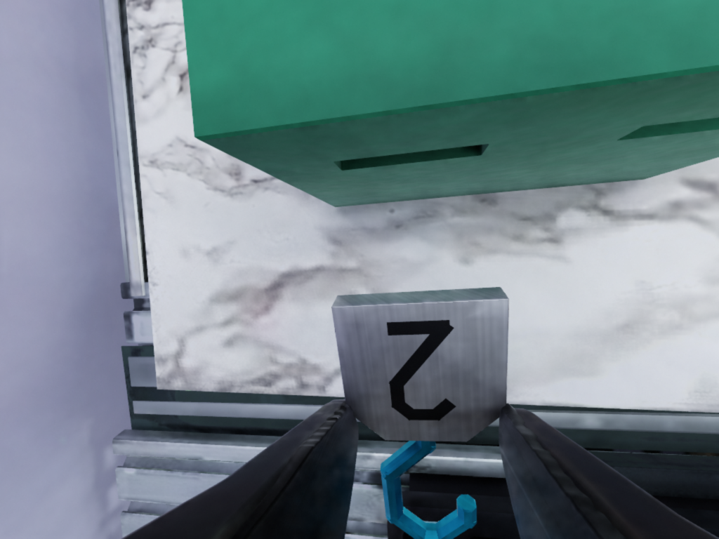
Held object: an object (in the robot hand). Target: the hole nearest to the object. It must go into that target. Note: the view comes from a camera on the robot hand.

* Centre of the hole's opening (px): (408, 158)
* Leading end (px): (416, 296)
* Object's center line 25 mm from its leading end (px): (422, 399)
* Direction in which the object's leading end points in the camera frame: [-0.11, -0.95, -0.30]
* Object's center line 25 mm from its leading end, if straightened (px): (422, 417)
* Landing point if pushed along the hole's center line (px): (406, 128)
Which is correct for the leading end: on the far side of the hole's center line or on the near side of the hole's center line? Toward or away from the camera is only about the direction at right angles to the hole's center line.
Near side
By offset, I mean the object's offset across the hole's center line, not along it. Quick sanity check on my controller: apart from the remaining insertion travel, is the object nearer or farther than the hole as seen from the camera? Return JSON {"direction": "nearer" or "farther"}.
{"direction": "nearer"}
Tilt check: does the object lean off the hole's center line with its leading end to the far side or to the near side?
Near side
